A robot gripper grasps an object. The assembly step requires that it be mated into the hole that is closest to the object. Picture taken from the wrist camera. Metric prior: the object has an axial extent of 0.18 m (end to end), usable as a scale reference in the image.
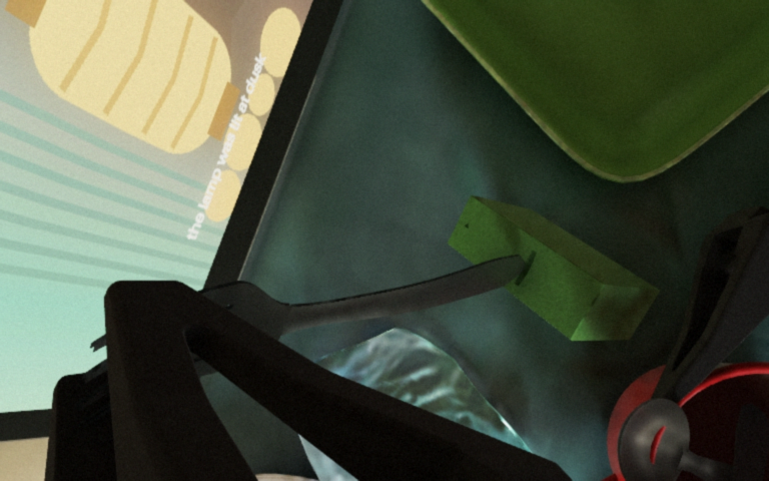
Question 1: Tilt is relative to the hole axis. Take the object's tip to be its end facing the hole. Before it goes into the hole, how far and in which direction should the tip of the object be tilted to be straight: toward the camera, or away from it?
10° toward the camera

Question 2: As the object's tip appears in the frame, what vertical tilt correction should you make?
Tip tilted down

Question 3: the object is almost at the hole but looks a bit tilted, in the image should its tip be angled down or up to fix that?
its tip should be angled down.
